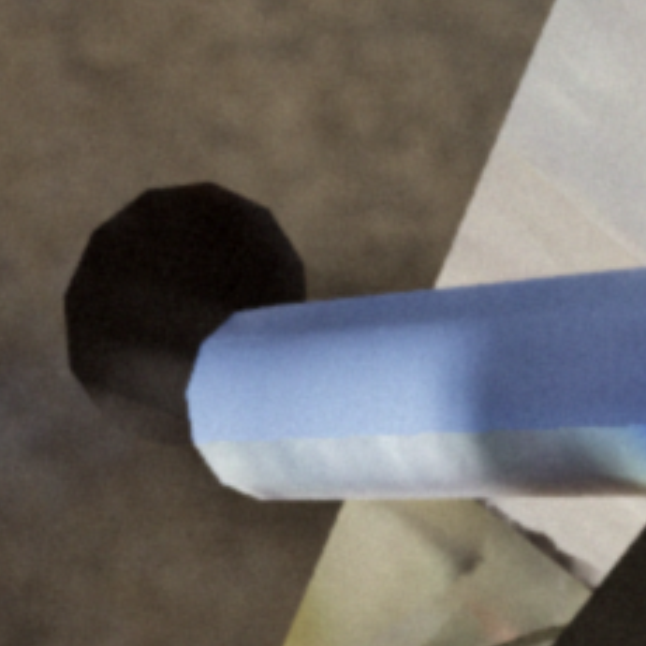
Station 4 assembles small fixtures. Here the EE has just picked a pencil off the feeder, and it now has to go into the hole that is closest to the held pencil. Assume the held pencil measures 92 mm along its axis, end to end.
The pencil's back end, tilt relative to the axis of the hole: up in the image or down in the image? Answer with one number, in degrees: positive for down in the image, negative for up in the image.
-11.6

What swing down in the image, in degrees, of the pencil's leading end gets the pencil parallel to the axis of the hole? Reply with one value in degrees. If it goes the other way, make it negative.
-11.6

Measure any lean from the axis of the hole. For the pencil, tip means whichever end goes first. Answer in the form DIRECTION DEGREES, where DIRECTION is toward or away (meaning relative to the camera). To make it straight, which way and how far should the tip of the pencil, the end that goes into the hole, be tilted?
away 5.2

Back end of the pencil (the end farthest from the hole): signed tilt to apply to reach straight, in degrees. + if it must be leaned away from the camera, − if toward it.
-5.2°

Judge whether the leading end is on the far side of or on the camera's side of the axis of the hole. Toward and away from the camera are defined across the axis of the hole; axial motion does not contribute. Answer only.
Far side
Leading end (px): (269, 402)
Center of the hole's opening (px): (189, 314)
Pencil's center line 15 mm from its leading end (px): (481, 389)
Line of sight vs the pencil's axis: 33.3°

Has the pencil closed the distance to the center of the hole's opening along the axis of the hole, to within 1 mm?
No
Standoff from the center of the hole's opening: 8.6 mm
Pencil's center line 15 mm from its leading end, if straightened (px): (434, 457)
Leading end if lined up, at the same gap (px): (268, 337)
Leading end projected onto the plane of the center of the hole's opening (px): (189, 375)
